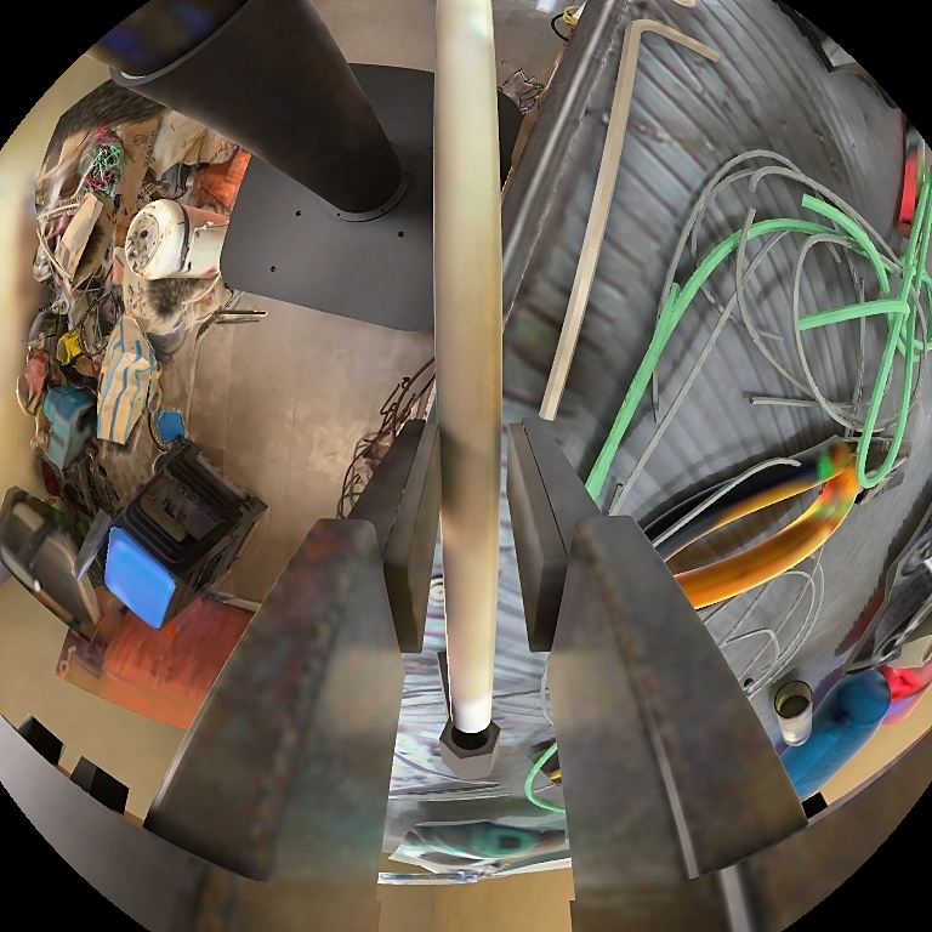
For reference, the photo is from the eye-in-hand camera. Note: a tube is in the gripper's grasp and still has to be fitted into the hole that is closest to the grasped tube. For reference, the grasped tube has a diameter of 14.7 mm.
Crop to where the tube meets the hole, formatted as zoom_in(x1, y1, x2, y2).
zoom_in(360, 610, 540, 790)
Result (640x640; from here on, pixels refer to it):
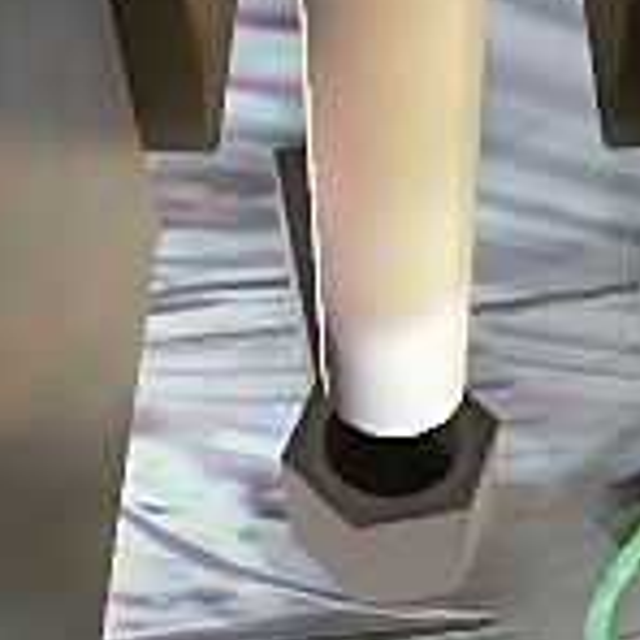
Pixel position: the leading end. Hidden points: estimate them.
[394, 384]
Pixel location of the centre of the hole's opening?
[391, 439]
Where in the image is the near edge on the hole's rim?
[391, 498]
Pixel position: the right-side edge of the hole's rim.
[461, 438]
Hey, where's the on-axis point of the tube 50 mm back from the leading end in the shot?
[393, 53]
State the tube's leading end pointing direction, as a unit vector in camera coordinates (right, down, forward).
[0.01, 0.95, 0.32]
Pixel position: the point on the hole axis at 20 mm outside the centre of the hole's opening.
[390, 357]
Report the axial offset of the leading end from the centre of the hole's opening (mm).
17 mm
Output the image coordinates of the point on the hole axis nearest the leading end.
[390, 372]
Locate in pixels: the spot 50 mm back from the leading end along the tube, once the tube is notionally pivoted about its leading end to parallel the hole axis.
[392, 86]
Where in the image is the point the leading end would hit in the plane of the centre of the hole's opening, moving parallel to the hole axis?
[395, 450]
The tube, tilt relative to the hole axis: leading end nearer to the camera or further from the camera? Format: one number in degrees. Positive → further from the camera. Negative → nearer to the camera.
-4
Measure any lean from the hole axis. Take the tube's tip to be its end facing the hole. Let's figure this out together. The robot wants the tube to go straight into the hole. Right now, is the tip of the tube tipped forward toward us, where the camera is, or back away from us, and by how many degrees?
Forward toward us, 4 degrees.
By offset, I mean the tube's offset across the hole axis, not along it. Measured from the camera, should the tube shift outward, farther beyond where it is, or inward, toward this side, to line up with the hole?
Outward
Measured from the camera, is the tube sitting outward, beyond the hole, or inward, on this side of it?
Inward
